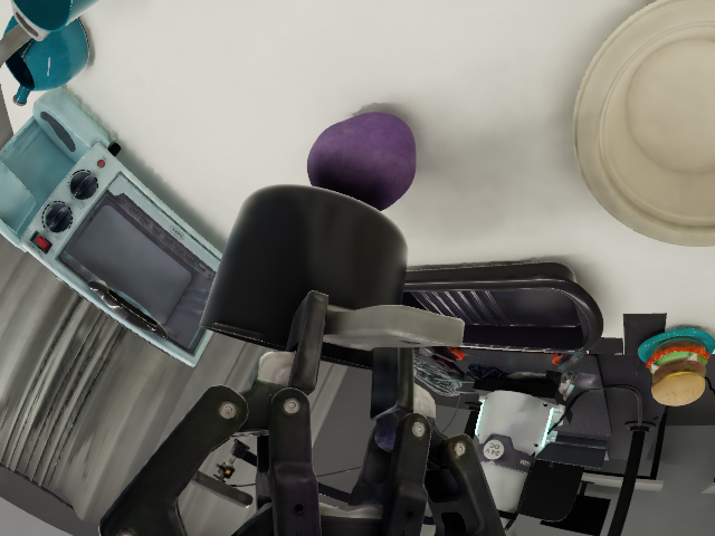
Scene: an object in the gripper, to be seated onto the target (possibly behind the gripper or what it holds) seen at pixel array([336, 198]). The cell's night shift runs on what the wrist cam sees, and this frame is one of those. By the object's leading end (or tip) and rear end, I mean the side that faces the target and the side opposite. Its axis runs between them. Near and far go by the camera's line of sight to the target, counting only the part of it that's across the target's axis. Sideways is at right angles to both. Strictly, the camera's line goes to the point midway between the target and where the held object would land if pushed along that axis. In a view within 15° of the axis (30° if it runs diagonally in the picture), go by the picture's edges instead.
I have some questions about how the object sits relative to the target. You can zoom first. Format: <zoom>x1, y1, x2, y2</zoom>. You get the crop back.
<zoom>210, 60, 470, 320</zoom>
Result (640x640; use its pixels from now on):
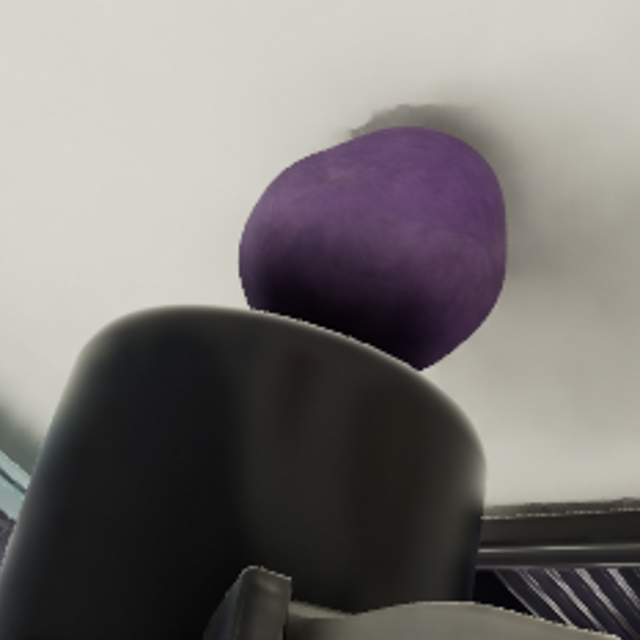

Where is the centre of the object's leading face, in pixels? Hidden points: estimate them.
(287, 391)

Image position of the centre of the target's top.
(309, 340)

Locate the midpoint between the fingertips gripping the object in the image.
(353, 627)

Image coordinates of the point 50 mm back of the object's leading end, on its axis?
(233, 580)

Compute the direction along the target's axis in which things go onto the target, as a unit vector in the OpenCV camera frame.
[0.39, -0.81, 0.44]

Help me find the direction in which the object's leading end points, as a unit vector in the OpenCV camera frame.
[0.24, -0.94, 0.23]

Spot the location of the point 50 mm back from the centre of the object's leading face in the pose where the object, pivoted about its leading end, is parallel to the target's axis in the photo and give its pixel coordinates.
(195, 555)

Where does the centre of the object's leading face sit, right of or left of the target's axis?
Right

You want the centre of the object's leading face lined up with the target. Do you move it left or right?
Left

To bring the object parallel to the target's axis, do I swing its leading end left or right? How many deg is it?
Right, 13 degrees

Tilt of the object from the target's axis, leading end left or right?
Left

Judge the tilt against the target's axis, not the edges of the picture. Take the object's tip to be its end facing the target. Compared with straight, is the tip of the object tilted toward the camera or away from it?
The tip is tilted 10° toward the camera.

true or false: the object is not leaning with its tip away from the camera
true

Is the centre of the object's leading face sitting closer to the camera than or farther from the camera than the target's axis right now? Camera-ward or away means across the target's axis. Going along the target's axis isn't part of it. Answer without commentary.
Farther

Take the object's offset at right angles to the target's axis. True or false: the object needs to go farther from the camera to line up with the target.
False

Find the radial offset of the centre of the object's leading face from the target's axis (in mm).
4.4 mm
